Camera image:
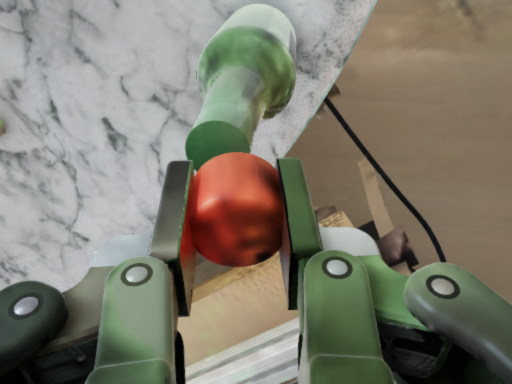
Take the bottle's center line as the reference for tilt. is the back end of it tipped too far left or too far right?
right
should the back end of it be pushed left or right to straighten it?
left
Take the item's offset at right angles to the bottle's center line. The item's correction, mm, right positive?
-9.0 mm
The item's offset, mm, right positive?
9.0 mm
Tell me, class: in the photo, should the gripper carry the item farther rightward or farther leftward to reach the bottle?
It should carry it farther leftward.
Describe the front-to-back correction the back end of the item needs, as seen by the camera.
Leaning toward the camera
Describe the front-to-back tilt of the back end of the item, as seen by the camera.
Leaning away from the camera
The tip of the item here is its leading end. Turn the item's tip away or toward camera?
away
